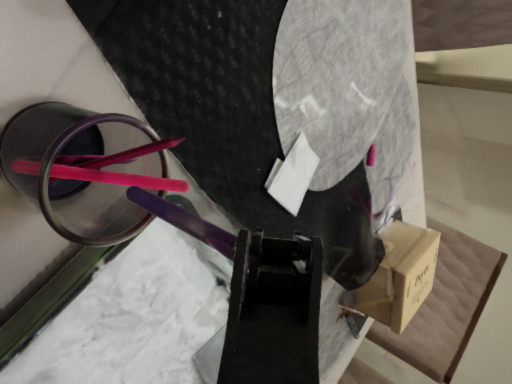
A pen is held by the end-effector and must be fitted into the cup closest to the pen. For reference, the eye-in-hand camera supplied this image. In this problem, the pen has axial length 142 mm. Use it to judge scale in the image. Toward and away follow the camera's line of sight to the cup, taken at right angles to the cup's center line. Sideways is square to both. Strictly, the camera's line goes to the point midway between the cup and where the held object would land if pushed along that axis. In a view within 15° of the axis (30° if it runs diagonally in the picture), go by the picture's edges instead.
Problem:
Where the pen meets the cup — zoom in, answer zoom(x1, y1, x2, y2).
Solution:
zoom(0, 40, 260, 300)
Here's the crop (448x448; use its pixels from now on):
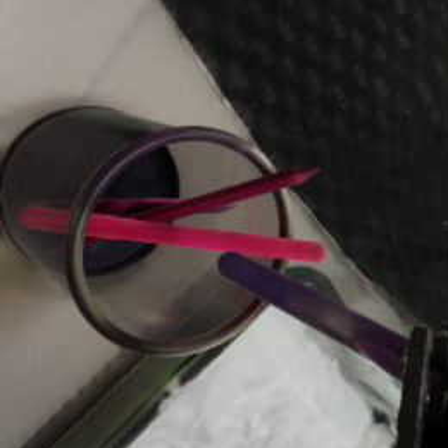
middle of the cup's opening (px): [196, 246]
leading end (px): [226, 262]
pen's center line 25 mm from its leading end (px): [262, 282]
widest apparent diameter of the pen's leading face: 27 px
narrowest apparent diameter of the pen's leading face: 22 px
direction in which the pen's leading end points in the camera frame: [-0.72, -0.28, 0.63]
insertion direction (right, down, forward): [-0.73, -0.29, 0.62]
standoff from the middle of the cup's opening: 10.7 mm
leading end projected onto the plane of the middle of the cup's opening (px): [212, 254]
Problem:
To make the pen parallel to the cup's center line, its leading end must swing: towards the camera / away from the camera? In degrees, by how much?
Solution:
1° towards
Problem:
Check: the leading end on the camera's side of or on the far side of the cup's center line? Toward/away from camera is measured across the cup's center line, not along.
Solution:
far side
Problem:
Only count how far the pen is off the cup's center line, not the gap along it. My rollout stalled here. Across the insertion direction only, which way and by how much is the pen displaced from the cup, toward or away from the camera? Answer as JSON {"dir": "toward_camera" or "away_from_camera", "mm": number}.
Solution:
{"dir": "away_from_camera", "mm": 7.9}
